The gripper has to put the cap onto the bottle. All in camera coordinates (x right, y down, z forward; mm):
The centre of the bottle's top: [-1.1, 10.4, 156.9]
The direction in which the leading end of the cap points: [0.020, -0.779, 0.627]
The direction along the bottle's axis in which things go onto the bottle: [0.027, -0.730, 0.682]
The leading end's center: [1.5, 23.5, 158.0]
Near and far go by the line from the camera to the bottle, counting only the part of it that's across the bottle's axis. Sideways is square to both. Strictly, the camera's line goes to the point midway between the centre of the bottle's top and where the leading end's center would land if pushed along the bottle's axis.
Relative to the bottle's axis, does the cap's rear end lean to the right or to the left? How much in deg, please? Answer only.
0°
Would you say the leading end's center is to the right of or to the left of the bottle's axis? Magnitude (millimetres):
Right, 3.1 mm
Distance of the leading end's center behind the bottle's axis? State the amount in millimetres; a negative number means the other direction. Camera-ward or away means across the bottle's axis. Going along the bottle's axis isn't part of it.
9.7
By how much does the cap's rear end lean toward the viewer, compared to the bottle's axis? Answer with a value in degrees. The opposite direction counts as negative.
-4
